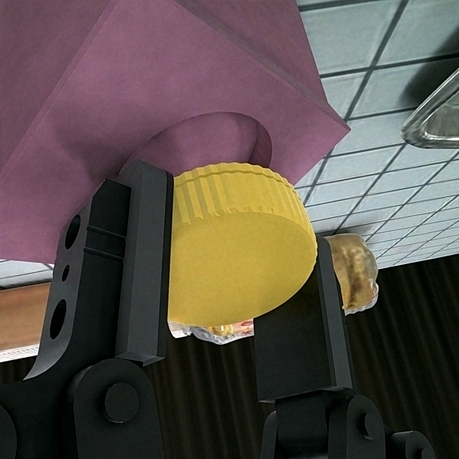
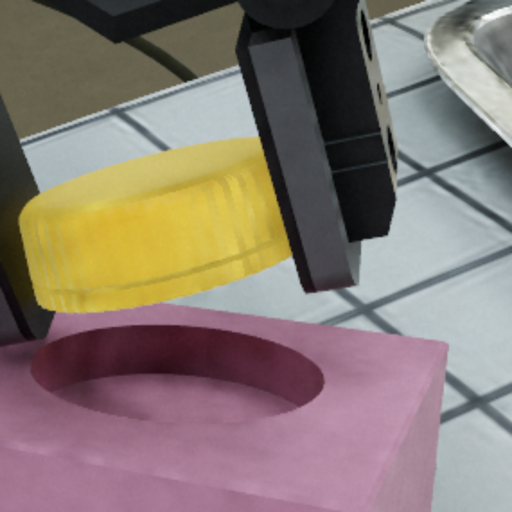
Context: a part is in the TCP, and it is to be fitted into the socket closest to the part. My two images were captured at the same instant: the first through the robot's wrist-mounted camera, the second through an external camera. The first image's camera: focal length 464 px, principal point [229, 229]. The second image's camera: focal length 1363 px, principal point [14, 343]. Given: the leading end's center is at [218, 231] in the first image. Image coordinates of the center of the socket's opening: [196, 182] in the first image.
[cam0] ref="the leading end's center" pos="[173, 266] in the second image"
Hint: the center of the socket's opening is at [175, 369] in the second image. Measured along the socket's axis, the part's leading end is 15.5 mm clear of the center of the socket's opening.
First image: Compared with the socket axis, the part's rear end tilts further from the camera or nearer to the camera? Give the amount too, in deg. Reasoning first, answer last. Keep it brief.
Leading end at [218, 231]
10 mm back along its center line: [227, 264]
If it were straight, that would be at [238, 266]
The difference has a component of 4.5 px nearer to the camera
At about 2.02 px/mm, that's 4.5 / 2.02 = 2.2 mm
Its rear end leans asin(2.2 / 10) = 13° that way, so its leading end points further from the camera
Final answer: 13° nearer
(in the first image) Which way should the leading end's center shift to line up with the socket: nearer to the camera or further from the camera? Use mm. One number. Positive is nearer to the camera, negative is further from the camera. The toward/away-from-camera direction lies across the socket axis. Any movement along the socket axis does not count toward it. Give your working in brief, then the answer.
The first image: leading end at [218, 231], socket at [196, 182]
The second image: leading end at [173, 266], socket at [175, 369]
Let g be the gap along the axis, d the offset away from the first image's camera, and s the offset to the right in the first image
s ≈ -1.1 mm
In the first image it looks 12.2 mm out along the axis: 0.8 g + 0.6 d = 12.2
In the second image it looks 14.5 mm out along the axis: 0.94 g - 0.24 d + 0.23 s = 14.5
Solving: g = 15.6 mm, d = -0.4 mm
Final answer: -0.4
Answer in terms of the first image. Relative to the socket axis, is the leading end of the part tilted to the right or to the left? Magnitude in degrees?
10° right
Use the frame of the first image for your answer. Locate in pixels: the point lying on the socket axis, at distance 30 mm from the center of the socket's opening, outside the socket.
[252, 280]
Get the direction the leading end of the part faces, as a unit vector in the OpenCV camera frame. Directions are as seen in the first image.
[-0.21, -0.71, 0.67]
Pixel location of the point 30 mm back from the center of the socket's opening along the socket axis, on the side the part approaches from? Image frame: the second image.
[186, 164]
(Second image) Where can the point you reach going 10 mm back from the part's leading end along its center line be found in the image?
[156, 198]
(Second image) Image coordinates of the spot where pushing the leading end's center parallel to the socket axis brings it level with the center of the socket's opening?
[167, 369]
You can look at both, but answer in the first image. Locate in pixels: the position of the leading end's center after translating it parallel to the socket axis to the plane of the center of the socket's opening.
[191, 183]
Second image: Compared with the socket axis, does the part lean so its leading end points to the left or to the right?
right
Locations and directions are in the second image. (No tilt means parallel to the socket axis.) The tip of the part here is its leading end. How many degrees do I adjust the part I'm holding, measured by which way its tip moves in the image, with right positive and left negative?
-16°
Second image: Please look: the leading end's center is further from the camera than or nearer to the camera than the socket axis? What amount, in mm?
0.5 mm nearer
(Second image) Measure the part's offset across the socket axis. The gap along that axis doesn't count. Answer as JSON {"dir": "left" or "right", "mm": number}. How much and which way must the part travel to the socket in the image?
{"dir": "right", "mm": 1.1}
